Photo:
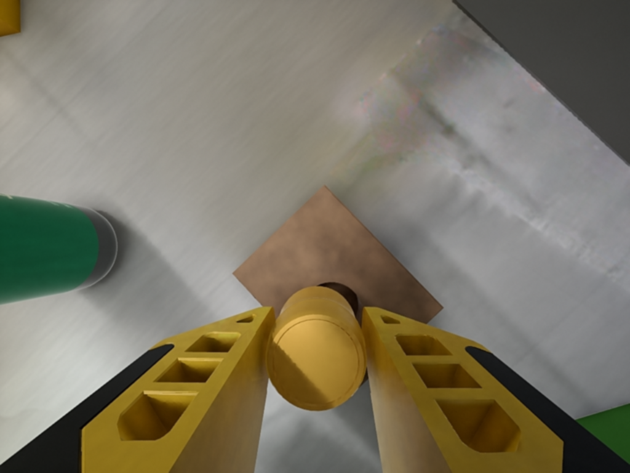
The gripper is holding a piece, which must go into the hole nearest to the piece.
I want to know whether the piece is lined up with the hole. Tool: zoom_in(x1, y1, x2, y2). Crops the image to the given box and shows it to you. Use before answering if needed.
zoom_in(240, 220, 390, 370)
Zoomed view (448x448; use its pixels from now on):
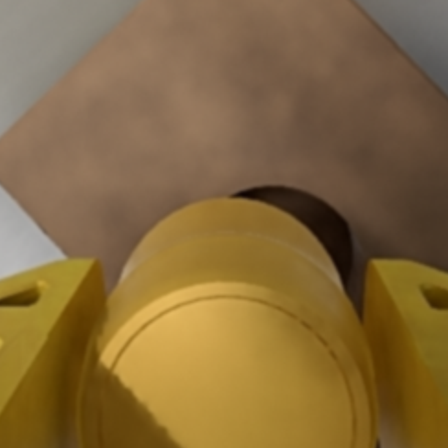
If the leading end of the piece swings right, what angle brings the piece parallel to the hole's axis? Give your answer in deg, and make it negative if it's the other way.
1
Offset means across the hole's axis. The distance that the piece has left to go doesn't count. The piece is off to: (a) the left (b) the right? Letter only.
a
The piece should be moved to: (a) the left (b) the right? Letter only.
b
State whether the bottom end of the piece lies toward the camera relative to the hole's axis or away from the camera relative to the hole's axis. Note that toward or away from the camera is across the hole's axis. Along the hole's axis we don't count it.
Toward
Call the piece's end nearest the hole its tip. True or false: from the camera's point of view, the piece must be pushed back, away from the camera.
True
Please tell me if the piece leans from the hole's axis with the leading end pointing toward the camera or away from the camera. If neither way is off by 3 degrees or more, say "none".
none
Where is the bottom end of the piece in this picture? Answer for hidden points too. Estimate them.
(230, 309)
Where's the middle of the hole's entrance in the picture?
(273, 278)
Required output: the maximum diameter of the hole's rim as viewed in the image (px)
187 px
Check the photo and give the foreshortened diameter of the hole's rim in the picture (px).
183 px
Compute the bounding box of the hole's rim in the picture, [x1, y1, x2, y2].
[181, 185, 366, 372]
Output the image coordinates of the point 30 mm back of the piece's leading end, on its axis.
(227, 407)
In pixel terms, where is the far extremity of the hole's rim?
(274, 372)
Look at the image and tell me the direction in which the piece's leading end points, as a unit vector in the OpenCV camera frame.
[0.02, 0.01, 1.00]
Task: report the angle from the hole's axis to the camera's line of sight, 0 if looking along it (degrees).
16 degrees
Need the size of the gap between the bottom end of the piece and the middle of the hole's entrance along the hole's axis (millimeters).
37.3 mm
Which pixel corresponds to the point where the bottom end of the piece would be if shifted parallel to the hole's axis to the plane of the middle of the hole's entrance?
(236, 247)
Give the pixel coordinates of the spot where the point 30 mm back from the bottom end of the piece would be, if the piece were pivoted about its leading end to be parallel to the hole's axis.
(221, 402)
